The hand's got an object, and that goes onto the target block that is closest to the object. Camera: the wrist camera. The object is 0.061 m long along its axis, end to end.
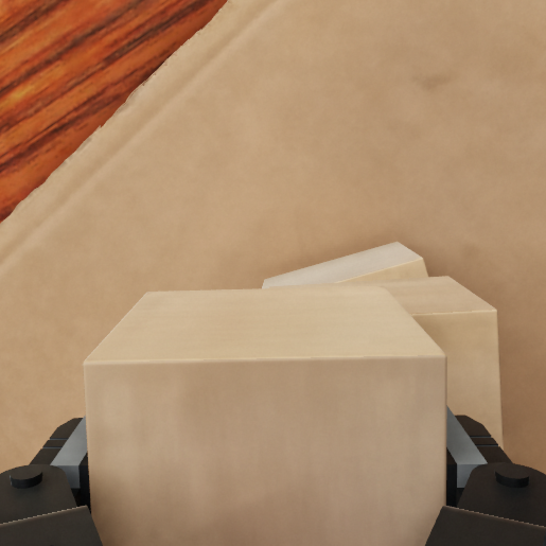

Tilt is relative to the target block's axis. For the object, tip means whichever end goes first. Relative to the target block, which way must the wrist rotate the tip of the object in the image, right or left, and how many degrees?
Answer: Right, 3 degrees
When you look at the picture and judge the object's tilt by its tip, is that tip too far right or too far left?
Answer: The tip is too far left.
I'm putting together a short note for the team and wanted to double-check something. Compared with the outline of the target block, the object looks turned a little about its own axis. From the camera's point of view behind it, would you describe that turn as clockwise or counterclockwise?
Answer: Clockwise
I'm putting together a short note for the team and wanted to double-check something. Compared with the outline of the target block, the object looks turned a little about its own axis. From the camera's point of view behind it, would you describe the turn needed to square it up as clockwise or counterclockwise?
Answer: Counterclockwise
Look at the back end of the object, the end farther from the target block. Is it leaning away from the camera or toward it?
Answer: Away
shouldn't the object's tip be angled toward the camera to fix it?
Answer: no
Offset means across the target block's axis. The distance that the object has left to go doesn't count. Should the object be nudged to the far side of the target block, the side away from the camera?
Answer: Yes
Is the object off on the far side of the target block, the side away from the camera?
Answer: No
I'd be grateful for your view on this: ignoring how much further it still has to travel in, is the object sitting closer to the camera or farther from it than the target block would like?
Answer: closer
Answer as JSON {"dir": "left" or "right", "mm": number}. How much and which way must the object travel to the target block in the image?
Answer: {"dir": "right", "mm": 28.3}
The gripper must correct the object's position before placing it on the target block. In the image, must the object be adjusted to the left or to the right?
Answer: To the right
